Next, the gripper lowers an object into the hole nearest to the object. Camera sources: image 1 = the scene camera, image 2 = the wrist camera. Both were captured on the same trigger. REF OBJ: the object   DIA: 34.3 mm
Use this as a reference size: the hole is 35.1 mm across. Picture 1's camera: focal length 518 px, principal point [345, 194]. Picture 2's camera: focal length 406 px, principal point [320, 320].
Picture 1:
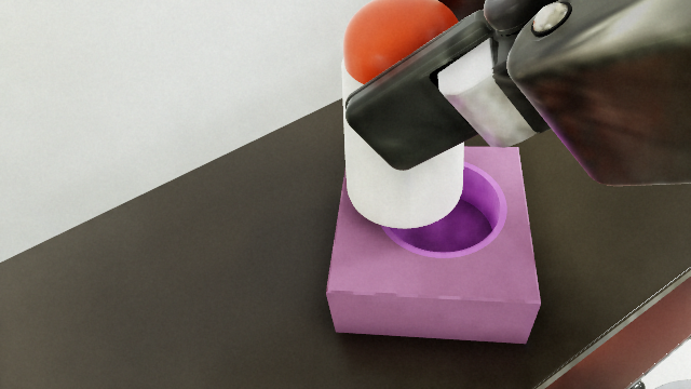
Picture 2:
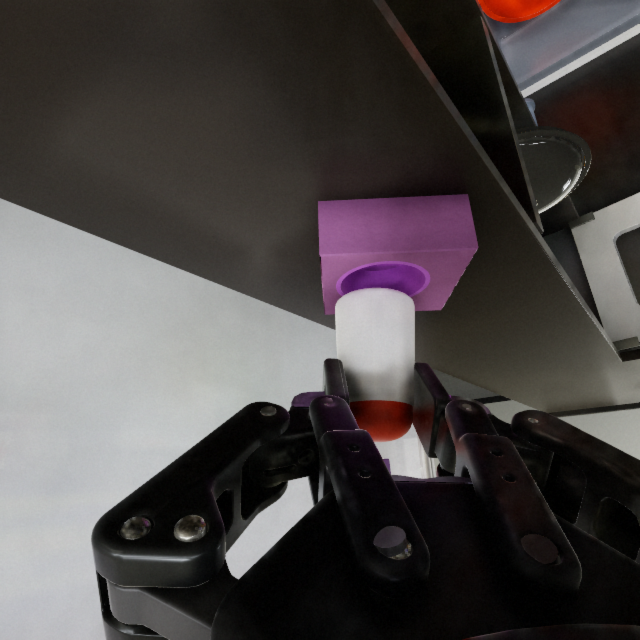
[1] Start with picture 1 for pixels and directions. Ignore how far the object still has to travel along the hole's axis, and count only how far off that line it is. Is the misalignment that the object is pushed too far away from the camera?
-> Yes

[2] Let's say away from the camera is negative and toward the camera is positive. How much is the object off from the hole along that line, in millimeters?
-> -3 mm

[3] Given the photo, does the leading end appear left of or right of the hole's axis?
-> left

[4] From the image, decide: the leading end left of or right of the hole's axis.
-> left

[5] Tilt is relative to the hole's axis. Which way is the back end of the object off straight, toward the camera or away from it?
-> Away from the camera, by 3°.

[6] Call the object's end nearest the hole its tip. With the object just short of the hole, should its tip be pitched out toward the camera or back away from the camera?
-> Back away from the camera
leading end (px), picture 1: [404, 188]
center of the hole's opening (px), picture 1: [440, 203]
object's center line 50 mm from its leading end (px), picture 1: [401, 39]
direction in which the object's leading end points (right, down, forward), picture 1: [0.09, 0.69, 0.72]
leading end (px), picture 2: [374, 303]
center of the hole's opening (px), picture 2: [382, 284]
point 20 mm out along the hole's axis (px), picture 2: [386, 329]
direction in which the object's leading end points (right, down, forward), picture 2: [0.03, -0.93, 0.37]
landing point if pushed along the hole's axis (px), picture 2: [373, 296]
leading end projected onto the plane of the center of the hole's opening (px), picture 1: [404, 195]
